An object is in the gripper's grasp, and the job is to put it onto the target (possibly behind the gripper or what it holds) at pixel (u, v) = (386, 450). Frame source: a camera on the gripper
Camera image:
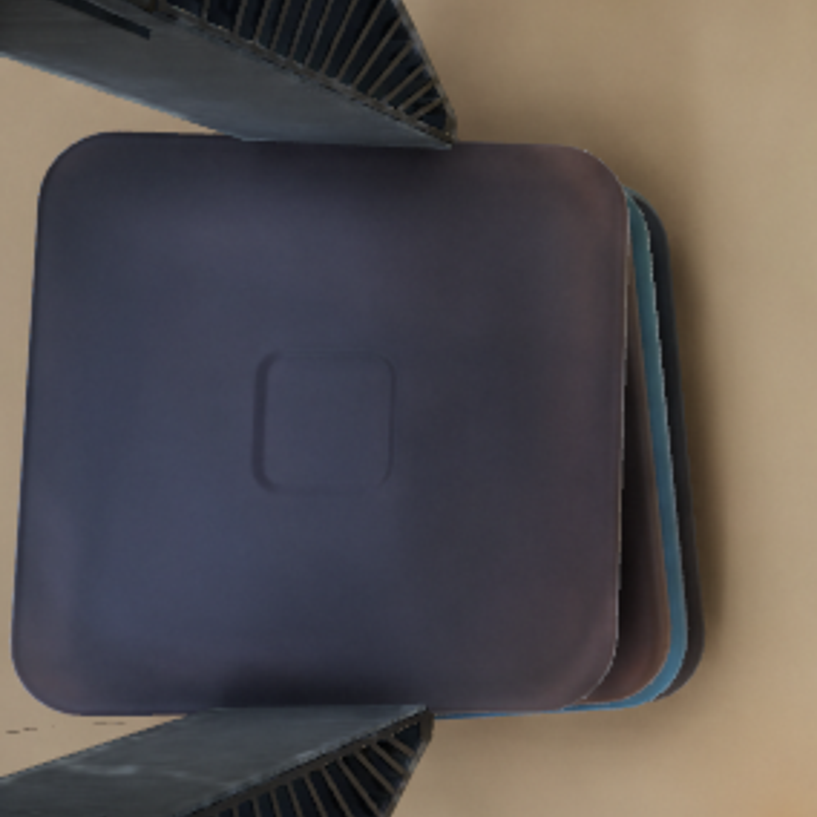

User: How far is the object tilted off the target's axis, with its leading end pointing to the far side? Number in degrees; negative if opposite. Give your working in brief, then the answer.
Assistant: Leading end at [333, 421]
10 mm back along its center line: [307, 420]
If it were straight, that would be at [286, 425]
The difference has a component of 19.3 px to the near side
At about 7.46 px/mm, that's 19.3 / 7.46 = 2.6 mm
Its back end leans asin(2.6 / 10) = 15° that way, so its leading end points to the far side
So: 15
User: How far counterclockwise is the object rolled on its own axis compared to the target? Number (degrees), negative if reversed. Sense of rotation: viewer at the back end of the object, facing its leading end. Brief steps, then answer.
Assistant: Across its leading end, its midline runs from [320, 712] to [345, 139]
Matched to the target, that would run from [355, 710] to [311, 140]
So it's rolled about 7° clockwise
So: -7
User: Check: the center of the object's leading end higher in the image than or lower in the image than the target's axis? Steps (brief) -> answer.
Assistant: Leading end at [333, 421], target at [386, 450]
Gap along the axis ≈ 11.9 mm
Pushed straight on, it lands at [382, 416]
Its miss has a component of 33.9 px toward the top of the picture
Scale that way ≈ 7.22 px/mm
Offset = 33.9 / 7.22 = 4.7 mm
So: Higher
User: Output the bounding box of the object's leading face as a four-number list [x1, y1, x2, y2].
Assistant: [12, 130, 631, 715]
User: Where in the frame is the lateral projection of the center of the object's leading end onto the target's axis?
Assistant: [337, 457]
